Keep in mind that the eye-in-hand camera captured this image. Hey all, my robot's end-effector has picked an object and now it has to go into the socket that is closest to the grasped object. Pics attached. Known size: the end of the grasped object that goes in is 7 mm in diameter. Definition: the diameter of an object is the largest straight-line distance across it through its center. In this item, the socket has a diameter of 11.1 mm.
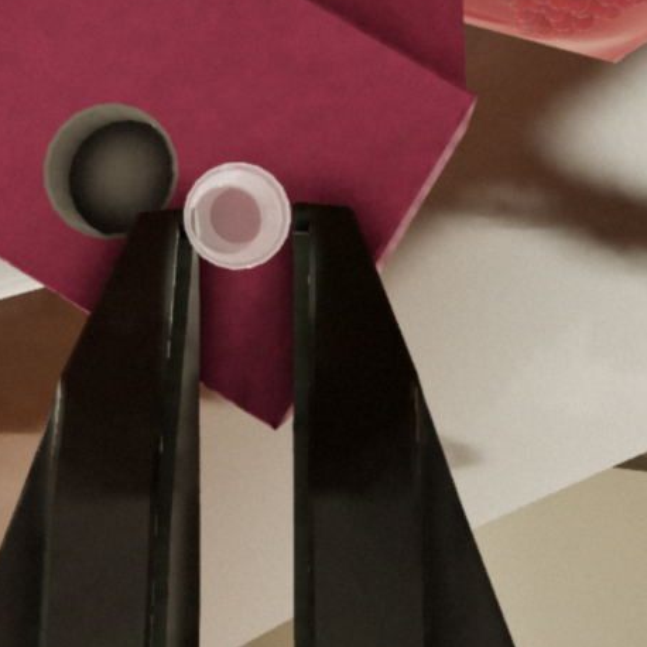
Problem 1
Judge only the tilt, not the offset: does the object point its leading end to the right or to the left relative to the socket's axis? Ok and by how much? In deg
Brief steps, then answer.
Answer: Leading end at [226, 219]
10 mm back along its center line: [234, 216]
If it were straight, that would be at [213, 212]
The difference has a component of 20.9 px to the right
At about 12.38 px/mm, that's 20.9 / 12.38 = 1.7 mm
Its rear end leans asin(1.7 / 10) = 10° that way, so its leading end points to the left
=> left, 10°
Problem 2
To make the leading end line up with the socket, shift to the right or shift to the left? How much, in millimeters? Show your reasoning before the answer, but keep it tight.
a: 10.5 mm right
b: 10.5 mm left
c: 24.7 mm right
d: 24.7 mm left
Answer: Leading end at [226, 219], socket at [110, 171]
Gap along the axis ≈ 1.6 mm
Pushed straight in, it lands at [228, 220]
Its miss has a component of 118.5 px to the right
Scale that way ≈ 11.3 px/mm
Offset = 118.5 / 11.3 = 10.5 mm
=> b
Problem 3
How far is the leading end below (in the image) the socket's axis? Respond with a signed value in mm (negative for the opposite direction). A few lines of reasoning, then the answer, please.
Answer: Leading end at [226, 219], socket at [110, 171]
Gap along the axis ≈ 1.6 mm
Pushed straight in, it lands at [228, 220]
Its miss has a component of 50.5 px toward the bottom of the picture
Scale that way ≈ 11.38 px/mm
Offset = 50.5 / 11.38 = 4.4 mm
=> 4.4
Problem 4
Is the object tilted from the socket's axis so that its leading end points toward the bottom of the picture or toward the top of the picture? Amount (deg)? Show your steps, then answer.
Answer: Leading end at [226, 219]
10 mm back along its center line: [234, 216]
If it were straight, that would be at [213, 212]
The difference has a component of 4.4 px toward the bottom of the picture
At about 12.44 px/mm, that's 4.4 / 12.44 = 0.4 mm
Its rear end leans asin(0.4 / 10) = 2° that way, so its leading end points toward the top of the picture
=> up, 2°
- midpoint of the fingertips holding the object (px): [237, 201]
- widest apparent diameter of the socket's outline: 127 px
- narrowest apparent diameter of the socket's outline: 123 px
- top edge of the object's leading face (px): [226, 183]
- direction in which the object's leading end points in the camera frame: [-0.07, 0.06, 1.00]
